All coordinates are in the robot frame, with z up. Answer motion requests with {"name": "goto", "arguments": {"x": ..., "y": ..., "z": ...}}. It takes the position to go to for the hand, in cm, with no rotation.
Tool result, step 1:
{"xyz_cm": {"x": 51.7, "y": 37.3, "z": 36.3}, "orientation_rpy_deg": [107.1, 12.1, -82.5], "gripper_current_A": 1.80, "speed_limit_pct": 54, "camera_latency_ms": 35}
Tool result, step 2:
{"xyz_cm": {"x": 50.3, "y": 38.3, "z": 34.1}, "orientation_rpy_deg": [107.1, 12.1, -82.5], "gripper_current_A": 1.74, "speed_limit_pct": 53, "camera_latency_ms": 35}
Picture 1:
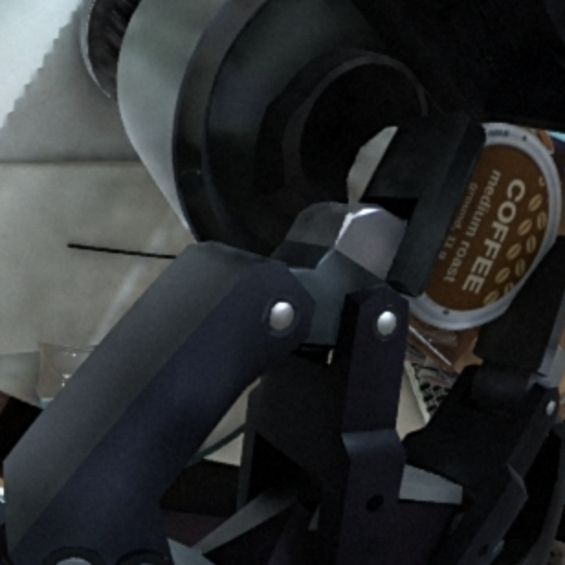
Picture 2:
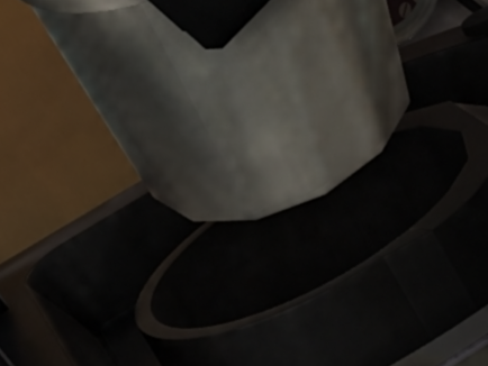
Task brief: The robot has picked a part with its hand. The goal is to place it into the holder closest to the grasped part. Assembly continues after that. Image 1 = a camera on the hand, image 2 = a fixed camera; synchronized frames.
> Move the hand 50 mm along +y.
{"name": "goto", "arguments": {"x": 50.3, "y": 43.3, "z": 34.1}}
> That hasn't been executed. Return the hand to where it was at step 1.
{"name": "goto", "arguments": {"x": 51.7, "y": 37.3, "z": 36.3}}
